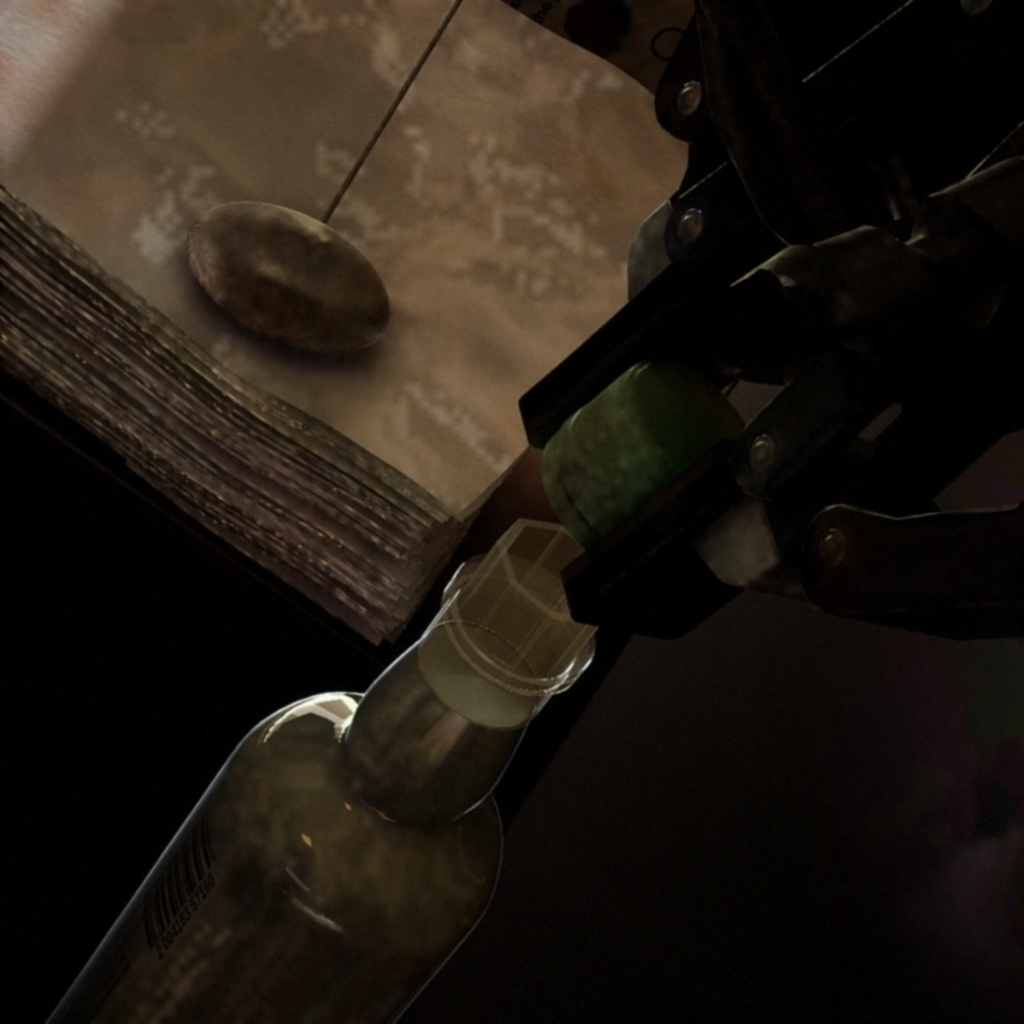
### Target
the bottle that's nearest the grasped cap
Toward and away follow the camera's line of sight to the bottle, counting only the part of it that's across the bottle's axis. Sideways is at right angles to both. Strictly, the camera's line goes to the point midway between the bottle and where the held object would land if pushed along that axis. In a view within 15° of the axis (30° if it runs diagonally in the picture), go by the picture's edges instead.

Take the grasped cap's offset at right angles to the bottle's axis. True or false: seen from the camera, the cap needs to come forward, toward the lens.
True

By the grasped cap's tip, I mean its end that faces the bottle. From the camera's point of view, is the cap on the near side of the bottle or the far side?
The far side.

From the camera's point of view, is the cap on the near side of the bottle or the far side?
The far side.

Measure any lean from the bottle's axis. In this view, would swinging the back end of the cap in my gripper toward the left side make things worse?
No

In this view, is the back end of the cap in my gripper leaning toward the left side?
No
